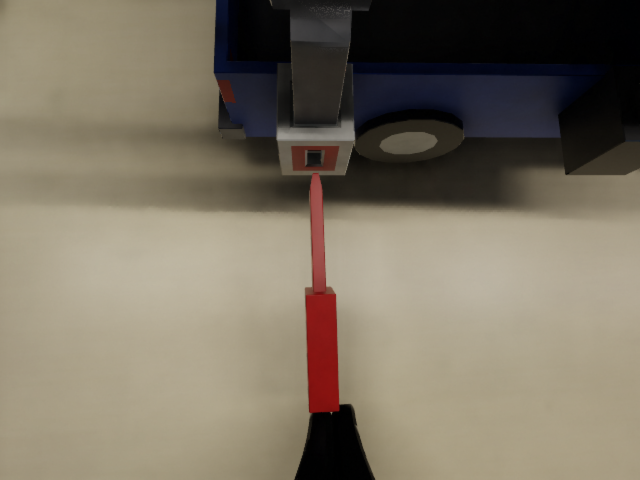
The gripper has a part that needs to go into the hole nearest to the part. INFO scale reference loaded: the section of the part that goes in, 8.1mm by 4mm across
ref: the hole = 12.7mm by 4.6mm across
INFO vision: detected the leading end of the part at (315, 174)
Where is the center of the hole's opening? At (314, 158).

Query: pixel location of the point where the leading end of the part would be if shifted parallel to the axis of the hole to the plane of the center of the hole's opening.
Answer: (315, 164)

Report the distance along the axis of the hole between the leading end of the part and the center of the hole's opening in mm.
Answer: 3 mm

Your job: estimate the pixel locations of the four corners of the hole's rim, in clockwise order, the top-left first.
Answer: (306, 150), (323, 150), (321, 166), (306, 165)

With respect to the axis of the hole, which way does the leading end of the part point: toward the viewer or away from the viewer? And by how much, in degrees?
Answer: 11° toward

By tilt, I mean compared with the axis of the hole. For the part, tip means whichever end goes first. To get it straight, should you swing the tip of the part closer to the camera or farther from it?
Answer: farther

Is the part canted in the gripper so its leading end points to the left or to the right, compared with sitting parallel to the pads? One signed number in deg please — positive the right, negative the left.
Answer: 1

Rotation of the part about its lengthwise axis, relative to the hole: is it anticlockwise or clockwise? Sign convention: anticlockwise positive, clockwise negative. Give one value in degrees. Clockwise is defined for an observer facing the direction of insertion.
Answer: 0

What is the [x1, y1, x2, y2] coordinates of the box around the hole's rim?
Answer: [306, 150, 323, 166]

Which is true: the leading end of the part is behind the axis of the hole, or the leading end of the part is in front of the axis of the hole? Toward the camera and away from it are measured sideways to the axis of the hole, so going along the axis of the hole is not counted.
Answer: Behind

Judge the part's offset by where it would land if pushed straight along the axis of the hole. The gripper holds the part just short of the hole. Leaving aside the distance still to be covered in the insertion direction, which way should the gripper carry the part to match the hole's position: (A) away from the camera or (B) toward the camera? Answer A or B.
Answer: B

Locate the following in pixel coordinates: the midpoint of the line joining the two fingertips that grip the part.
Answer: (331, 425)

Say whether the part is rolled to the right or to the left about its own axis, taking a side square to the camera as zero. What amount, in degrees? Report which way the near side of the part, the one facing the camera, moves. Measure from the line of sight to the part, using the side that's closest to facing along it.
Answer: 3° right

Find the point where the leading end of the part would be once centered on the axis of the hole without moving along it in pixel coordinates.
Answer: (314, 168)

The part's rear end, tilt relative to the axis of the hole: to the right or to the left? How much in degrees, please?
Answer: 1° right

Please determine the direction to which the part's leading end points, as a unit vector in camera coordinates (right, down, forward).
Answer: [-0.03, -1.00, -0.02]

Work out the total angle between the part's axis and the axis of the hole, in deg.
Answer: 11
